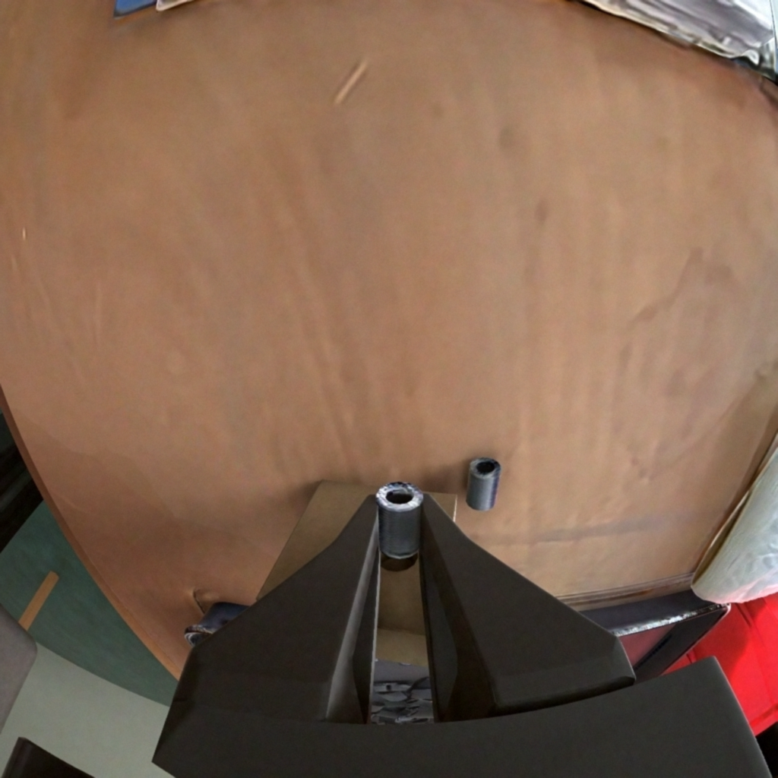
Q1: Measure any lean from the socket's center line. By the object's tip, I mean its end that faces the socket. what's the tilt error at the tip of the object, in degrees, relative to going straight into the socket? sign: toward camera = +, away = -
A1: +4°

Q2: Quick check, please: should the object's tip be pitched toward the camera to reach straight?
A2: No

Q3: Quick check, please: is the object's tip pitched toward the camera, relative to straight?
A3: Yes

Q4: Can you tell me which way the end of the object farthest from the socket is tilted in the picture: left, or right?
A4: Right

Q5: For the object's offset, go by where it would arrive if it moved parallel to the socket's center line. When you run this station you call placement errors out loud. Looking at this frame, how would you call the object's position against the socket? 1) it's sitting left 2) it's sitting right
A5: 2

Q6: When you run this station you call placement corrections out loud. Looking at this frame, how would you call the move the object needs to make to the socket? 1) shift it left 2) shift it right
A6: 1

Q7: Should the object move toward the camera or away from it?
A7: away

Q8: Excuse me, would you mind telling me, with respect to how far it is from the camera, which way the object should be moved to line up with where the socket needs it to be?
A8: Farther from the camera

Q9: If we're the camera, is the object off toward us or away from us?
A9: toward us
